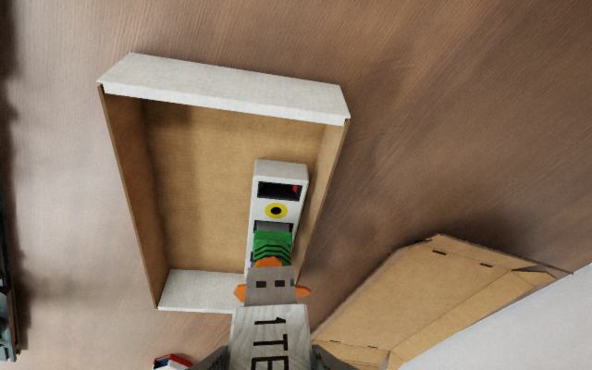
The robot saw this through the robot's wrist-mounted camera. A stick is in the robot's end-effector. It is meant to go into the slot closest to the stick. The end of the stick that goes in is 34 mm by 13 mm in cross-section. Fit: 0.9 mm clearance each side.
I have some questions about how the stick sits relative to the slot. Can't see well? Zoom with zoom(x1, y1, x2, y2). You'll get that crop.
zoom(140, 110, 400, 370)
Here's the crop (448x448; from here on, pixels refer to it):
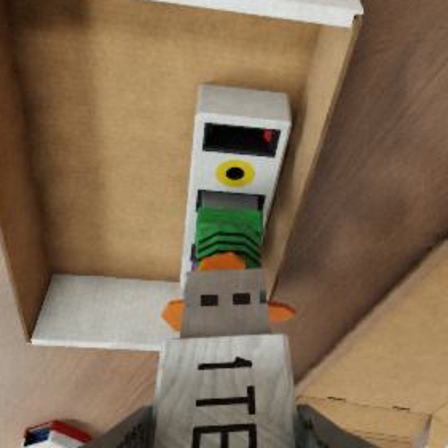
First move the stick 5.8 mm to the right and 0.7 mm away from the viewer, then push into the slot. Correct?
No. Tilt the stick's back end 12.3 degrees away from the viewer, pivoting on its leading end. Turn it 7.8 degrees clockwise, as seen from its back end. Then make that move, and guide it straight in.
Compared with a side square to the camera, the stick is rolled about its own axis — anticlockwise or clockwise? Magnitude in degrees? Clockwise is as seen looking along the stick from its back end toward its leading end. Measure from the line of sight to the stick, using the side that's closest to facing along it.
anticlockwise, 1.6 degrees
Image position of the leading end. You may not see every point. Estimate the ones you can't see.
x=225, y=278
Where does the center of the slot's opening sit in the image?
x=241, y=140
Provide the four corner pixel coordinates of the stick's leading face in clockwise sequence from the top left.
x=186, y=269, x=264, y=266, x=263, y=287, x=188, y=290
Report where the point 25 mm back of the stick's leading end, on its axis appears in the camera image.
x=225, y=324
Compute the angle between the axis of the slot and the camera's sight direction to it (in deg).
42.2 degrees
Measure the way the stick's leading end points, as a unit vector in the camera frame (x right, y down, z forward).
[-0.07, -0.48, 0.87]
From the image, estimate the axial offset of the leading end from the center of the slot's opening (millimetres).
91.3 mm
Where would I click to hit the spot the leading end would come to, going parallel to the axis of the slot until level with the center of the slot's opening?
x=230, y=139
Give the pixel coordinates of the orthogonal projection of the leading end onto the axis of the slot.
x=239, y=279
